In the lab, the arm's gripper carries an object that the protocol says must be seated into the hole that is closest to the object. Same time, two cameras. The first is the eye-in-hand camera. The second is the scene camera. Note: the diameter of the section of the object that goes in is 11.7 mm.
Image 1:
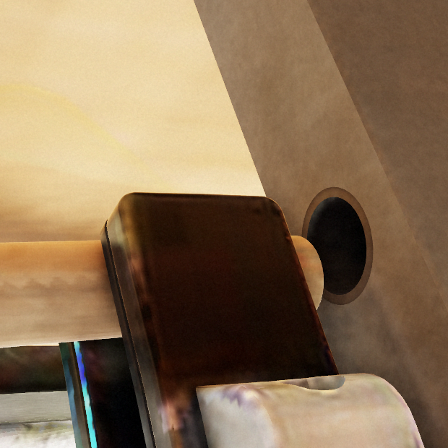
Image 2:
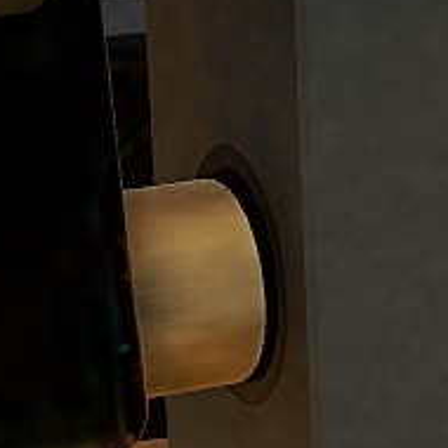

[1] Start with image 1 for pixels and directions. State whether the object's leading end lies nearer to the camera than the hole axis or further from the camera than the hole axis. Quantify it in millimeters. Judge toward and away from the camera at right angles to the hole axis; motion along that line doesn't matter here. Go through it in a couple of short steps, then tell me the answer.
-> Image 1: leading end at (300, 278), hole at (335, 245)
Image 2: leading end at (232, 279), hole at (236, 275)
Let g be the gap along the axis, d the offset away from image 1's camera, and s the offset downward in image 1
s ≈ 3.9 mm
In image 1 it looks 5.0 mm out along the axis: 0.8 g + 0.6 d - 0.01 s = 5.0
In image 2 it looks 0.2 mm out along the axis: 0.94 g - 0.27 d - 0.23 s = 0.2
Solving: g = 2.6 mm, d = 4.9 mm
Final answer: 4.9 mm further
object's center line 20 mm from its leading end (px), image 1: (168, 284)
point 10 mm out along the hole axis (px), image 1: (272, 250)
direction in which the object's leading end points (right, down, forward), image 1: [0.85, 0.02, 0.53]
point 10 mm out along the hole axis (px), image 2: (75, 297)
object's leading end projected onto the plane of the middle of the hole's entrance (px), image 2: (274, 273)
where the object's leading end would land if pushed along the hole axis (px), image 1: (316, 276)
